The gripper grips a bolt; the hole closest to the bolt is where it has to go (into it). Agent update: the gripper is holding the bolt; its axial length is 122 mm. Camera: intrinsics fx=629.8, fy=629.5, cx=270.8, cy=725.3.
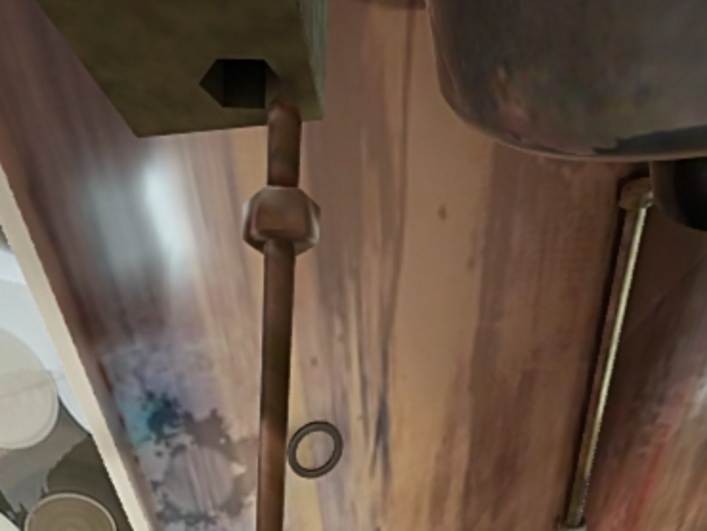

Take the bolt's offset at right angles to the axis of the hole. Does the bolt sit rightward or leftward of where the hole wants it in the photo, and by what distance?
Rightward, 5.7 mm
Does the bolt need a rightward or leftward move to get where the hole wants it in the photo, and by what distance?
Leftward, 5.7 mm
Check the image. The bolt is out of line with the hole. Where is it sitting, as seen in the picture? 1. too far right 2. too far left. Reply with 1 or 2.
1
